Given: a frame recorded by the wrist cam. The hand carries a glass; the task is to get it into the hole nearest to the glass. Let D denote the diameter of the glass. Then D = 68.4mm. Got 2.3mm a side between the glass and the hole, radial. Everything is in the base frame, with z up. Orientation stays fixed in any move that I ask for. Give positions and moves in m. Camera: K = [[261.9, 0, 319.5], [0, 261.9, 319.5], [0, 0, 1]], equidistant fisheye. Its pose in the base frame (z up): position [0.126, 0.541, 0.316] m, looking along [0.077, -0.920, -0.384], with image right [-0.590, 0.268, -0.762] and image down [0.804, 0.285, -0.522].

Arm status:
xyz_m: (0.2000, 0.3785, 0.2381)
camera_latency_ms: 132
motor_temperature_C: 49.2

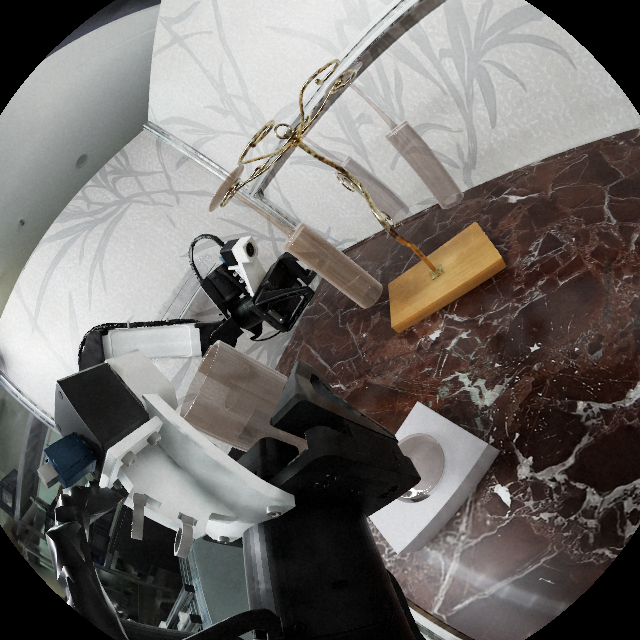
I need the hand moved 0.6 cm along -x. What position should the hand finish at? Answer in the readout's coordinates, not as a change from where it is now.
(0.1940, 0.3785, 0.2381)
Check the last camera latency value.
132 ms
